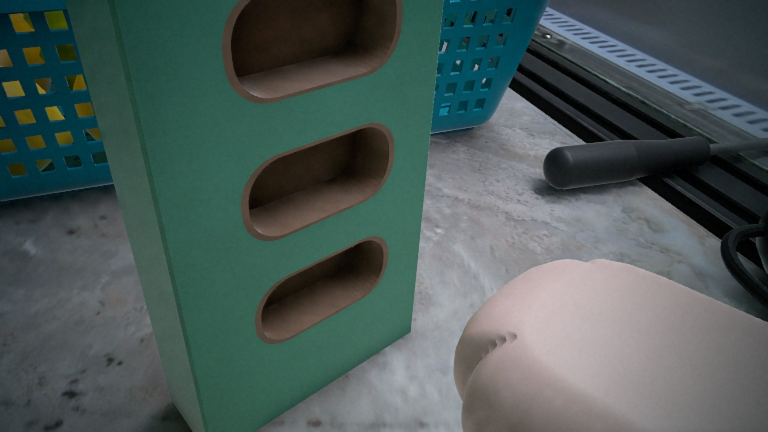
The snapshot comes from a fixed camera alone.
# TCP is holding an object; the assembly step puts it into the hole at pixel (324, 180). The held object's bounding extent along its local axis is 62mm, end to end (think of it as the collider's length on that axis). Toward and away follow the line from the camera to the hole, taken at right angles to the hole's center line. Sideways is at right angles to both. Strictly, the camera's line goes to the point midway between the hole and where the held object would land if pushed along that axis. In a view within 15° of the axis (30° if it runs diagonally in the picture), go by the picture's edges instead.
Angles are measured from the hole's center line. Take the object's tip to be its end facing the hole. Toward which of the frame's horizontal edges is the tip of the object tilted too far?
Toward the bottom edge
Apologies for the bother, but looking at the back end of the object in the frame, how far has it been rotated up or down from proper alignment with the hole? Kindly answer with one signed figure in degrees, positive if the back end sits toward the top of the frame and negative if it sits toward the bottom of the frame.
+6°
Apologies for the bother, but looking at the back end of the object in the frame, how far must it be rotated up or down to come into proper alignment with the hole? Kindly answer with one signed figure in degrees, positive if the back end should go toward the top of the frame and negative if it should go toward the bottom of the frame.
-6°
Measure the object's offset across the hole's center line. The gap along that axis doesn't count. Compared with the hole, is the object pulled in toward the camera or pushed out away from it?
Pulled in
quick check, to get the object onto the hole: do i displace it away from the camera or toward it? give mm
away from the camera, 16.1 mm
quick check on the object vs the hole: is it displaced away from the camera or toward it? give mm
toward the camera, 16.1 mm
